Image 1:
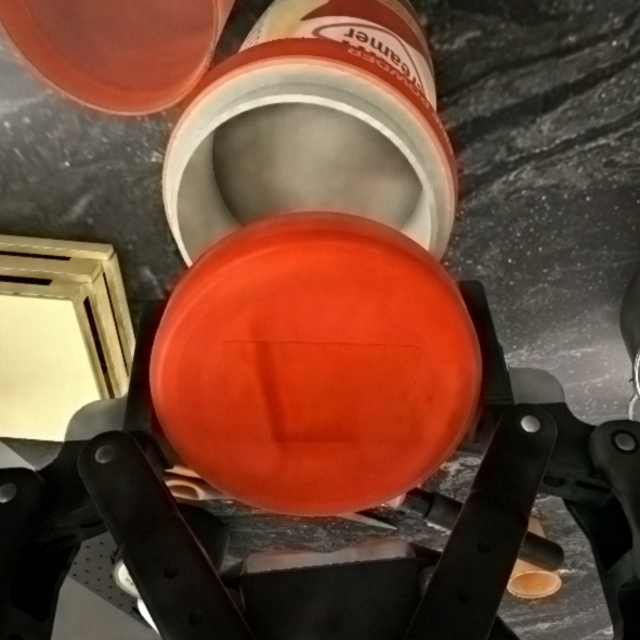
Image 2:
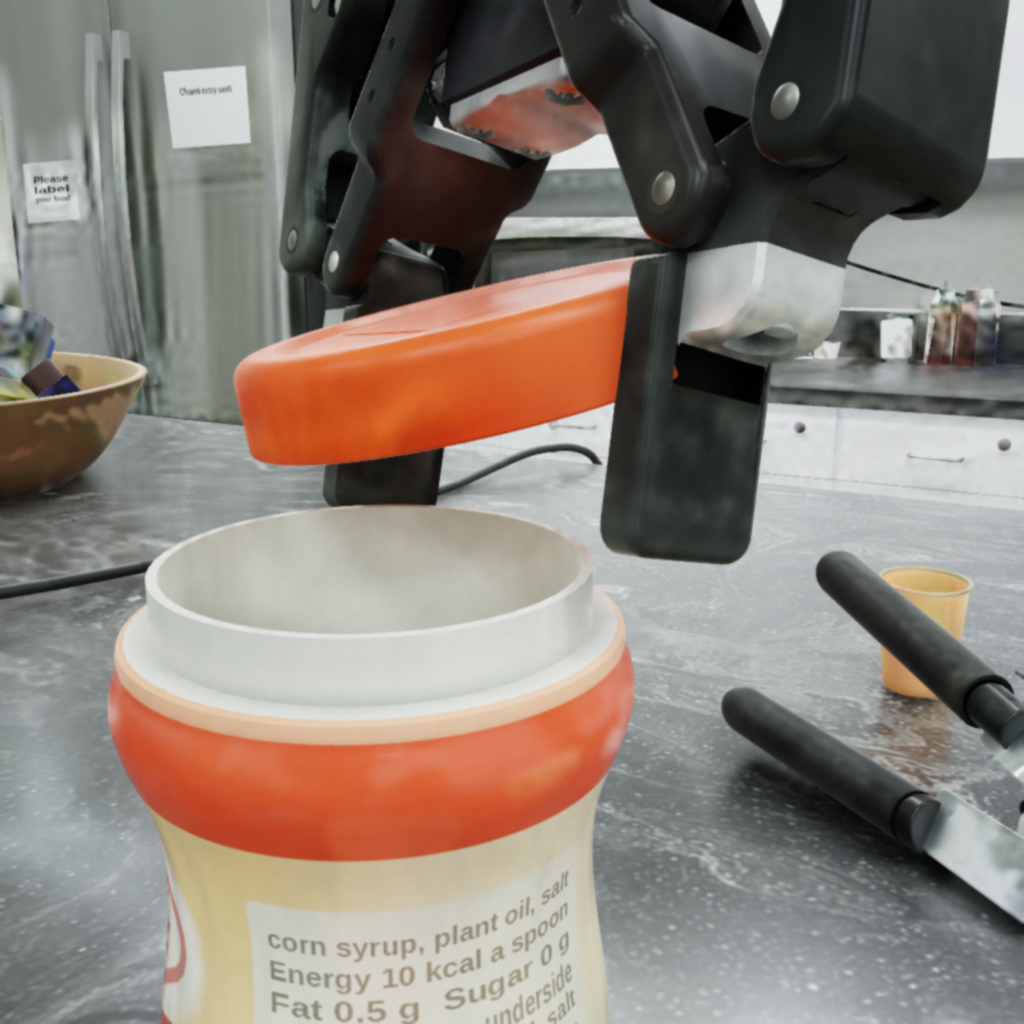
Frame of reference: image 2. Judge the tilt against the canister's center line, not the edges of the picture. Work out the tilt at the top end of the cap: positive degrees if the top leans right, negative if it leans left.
-12.6°
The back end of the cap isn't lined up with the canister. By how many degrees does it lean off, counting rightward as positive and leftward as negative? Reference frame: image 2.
-12.6°
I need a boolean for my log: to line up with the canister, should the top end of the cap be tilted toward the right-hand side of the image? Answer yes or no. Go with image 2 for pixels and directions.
yes
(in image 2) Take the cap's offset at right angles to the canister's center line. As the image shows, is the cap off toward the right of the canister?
Yes
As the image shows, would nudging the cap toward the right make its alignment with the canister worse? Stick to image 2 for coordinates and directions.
Yes
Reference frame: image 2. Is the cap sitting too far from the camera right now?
Yes
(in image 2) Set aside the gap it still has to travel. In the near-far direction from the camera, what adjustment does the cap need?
Move it nearer the camera.
